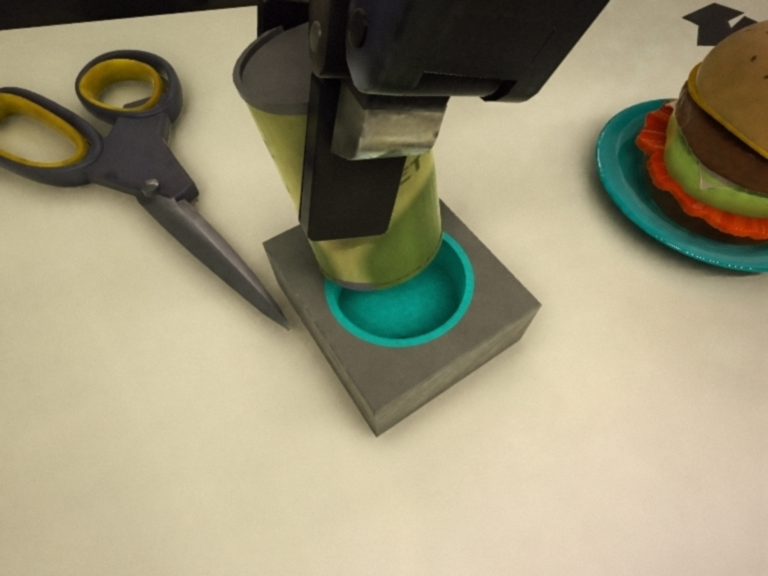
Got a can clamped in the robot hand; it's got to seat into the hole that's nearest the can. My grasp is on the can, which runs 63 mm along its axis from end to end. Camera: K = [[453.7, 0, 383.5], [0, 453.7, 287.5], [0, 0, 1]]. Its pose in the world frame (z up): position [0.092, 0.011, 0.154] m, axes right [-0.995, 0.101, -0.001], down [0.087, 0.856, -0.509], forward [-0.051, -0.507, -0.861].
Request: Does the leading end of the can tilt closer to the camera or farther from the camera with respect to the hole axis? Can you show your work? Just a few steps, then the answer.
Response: Leading end at (378, 238)
10 mm back along its center line: (372, 216)
If it were straight, that would be at (377, 219)
The difference has a component of 2.4 px farther from the camera
At about 2.5 px/mm, that's 2.4 / 2.5 = 1.0 mm
Its top leans asin(1.0 / 10) = 6° that way, so its leading end points closer to the camera
=> closer
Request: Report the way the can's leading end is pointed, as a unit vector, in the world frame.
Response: [-0.17, 0.12, -0.98]
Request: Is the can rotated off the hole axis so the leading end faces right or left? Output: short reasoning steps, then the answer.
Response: Leading end at (378, 238)
10 mm back along its center line: (372, 216)
If it were straight, that would be at (377, 219)
The difference has a component of 5.8 px left
At about 3.19 px/mm, that's 5.8 / 3.19 = 1.8 mm
Its top leans asin(1.8 / 10) = 10° that way, so its leading end points right
=> right
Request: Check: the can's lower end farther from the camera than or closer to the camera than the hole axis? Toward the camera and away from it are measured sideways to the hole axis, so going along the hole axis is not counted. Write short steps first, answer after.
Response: Leading end at (378, 238), hole at (399, 278)
Gap along the axis ≈ 5.4 mm
Pushed straight in, it lands at (378, 247)
Its miss has a component of 29.8 px farther from the camera
Scale that way ≈ 2.48 px/mm
Offset = 29.8 / 2.48 = 12.0 mm
=> farther
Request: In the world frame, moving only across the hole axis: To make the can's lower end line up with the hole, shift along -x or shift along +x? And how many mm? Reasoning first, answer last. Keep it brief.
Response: Move right ≈ 7.1 mm, along [-0.99, 0.12, 0.00]
Move farther from the camera ≈ -12.0 mm, along [-0.12, -0.99, 0.00]
x: 7.1 × -0.99 + -12.0 × -0.12 = -5.6 mm
=> -x, 5.6 mm
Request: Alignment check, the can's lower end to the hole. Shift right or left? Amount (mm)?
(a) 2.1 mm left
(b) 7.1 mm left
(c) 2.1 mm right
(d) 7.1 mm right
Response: d
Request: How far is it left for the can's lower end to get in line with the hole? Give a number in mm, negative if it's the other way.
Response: -7.1
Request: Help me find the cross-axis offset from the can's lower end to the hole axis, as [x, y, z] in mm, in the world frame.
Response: [-5.7, 12.8, 0.0]
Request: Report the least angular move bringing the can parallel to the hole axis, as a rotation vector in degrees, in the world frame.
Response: [-7, -10, 0]
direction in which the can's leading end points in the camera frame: [0.18, 0.59, 0.79]
